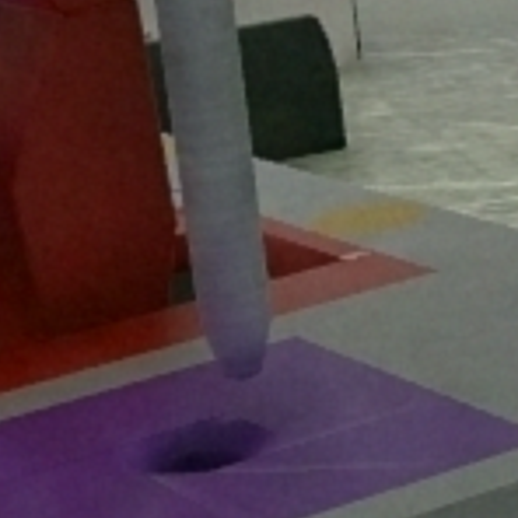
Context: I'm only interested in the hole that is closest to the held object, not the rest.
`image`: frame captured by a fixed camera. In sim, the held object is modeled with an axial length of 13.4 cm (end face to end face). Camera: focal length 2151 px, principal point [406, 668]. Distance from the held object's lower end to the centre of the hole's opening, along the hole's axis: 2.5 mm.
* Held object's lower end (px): [243, 374]
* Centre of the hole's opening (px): [199, 447]
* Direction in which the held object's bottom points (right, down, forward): [0.09, 0.87, 0.48]
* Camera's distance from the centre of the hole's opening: 14.6 cm
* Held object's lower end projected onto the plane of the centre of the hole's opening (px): [248, 409]

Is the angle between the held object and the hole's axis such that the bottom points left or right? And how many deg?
Left, 1.0°

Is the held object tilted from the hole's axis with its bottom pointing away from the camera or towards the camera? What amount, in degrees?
Away, 3.3°

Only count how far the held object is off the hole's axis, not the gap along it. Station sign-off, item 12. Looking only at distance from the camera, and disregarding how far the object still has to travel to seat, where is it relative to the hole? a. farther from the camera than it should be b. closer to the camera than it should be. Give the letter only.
a

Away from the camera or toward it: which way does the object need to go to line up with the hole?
toward
